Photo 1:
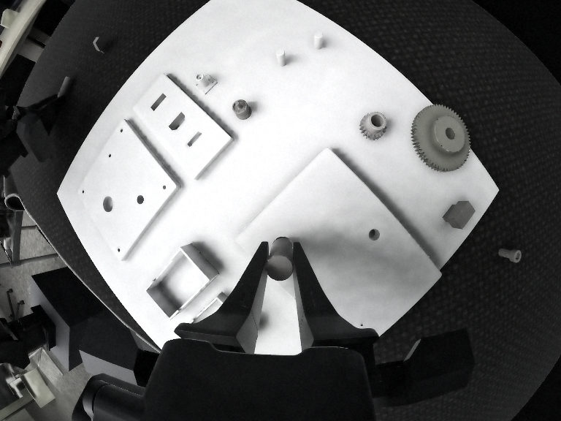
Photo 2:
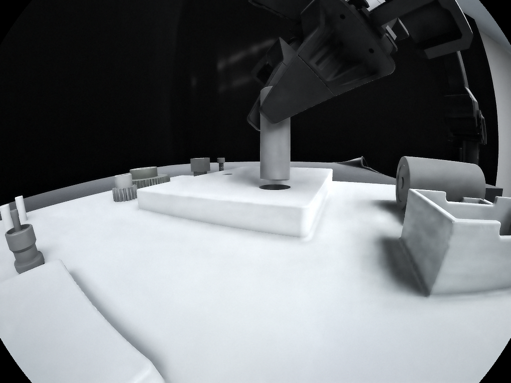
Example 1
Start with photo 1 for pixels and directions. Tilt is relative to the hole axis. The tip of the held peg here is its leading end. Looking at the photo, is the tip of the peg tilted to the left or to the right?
To the left.
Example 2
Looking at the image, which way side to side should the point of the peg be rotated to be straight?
Right
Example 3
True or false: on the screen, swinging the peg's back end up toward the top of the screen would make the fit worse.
False
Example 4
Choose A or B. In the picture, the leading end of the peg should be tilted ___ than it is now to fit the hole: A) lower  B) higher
A
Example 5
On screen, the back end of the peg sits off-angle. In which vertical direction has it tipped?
Down
